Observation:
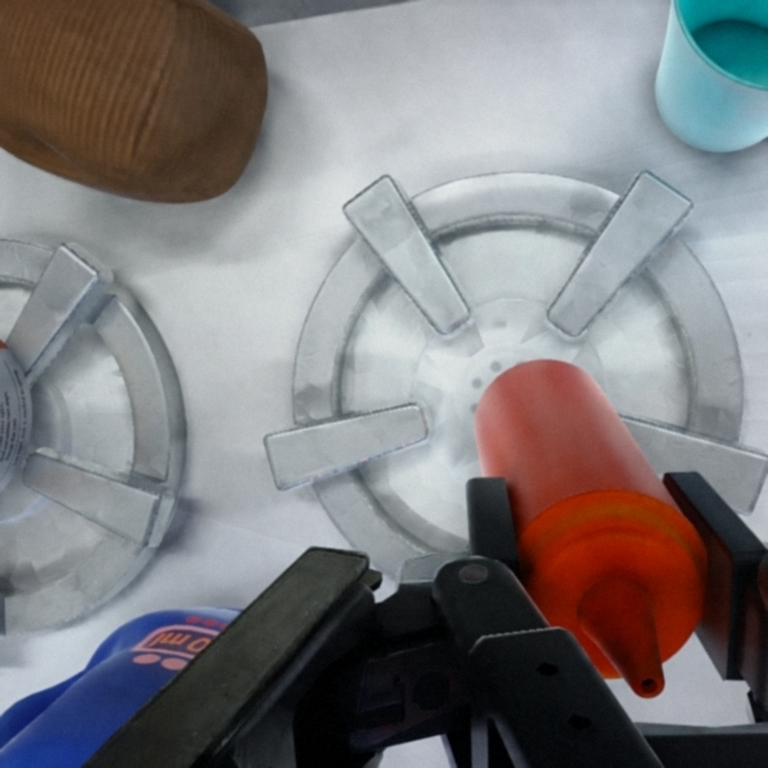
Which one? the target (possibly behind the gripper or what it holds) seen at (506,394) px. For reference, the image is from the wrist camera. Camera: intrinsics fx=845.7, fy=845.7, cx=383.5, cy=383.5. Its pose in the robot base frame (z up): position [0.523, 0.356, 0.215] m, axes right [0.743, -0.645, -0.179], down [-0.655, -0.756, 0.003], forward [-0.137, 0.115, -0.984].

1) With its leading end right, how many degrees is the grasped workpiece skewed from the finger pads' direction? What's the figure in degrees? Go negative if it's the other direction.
0
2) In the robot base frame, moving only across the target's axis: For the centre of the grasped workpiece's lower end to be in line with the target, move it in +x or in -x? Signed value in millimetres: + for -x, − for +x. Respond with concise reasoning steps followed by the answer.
Move right ≈ -9.7 mm, along [0.76, -0.66, 0.00]
Move down in the image ≈ -7.0 mm, along [-0.66, -0.76, 0.00]
x: -9.7 × 0.76 + -7.0 × -0.66 = -2.8 mm
=> +2.8
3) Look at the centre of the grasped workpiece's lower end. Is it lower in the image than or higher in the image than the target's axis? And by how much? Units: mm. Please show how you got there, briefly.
Leading end at (541,422), target at (506,394)
Gap along the axis ≈ 18.5 mm
Pushed straight on, it lands at (541,419)
Its miss has a component of 24.3 px down in the image
Scale that way ≈ 3.47 px/mm
Offset = 24.3 / 3.47 = 7.0 mm
=> 7.0 mm lower
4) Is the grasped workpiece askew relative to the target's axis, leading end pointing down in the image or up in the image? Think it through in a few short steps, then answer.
Leading end at (541,422)
50 mm back along its center line: (571,500)
If it were straight, that would be at (542,433)
The difference has a component of 67.3 px down in the image
At about 4.81 px/mm, that's 67.3 / 4.81 = 14.0 mm
Its tail end leans asin(14.0 / 50) = 16° that way, so its leading end points up in the image
=> up
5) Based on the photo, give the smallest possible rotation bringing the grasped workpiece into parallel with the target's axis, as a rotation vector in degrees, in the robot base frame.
[-17, 5, 0]
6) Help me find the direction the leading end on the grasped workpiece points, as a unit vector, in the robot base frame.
[0.09, 0.29, -0.95]
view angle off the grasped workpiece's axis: 20 degrees
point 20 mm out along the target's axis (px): (504,395)
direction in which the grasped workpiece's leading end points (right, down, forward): [0.05, -0.28, 0.96]
